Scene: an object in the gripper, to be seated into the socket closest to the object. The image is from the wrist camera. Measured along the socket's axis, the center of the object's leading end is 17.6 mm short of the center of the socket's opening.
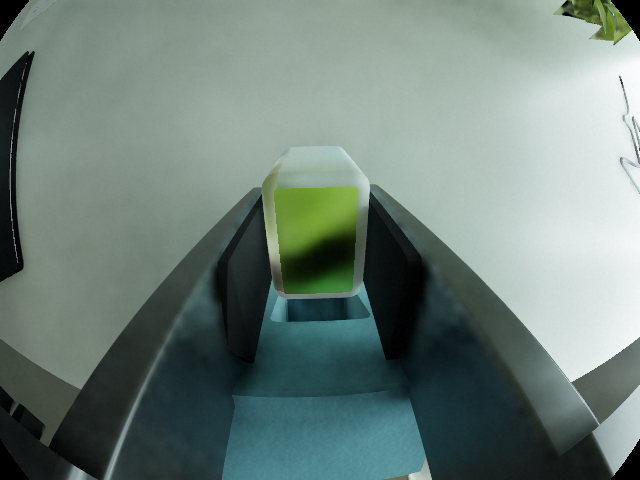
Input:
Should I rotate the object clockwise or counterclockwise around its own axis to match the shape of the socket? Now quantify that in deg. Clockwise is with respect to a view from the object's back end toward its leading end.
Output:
1° counterclockwise
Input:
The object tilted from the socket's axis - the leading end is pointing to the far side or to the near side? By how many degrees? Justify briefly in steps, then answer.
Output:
If it were straight, the object would be seen about 82° from end-on
It's seen about 58° from end-on
Its back end leans 82 - 58 = 24° to the near side, so its leading end points to the far side
Answer: 24° to the far side
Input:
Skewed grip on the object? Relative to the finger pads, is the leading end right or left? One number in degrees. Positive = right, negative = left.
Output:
0
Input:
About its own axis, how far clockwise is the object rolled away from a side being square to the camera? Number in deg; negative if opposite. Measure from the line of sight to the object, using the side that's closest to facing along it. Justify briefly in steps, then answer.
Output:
Across its leading end, its midline runs from (285, 257) to (348, 255)
Square to the camera, that would run from (285, 257) to (348, 255)
So it's rolled about 0°
Answer: 0
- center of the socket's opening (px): (317, 294)
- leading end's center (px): (316, 256)
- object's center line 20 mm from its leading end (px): (315, 213)
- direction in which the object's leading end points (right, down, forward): [0.02, 0.88, 0.47]
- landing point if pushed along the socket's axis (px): (317, 295)
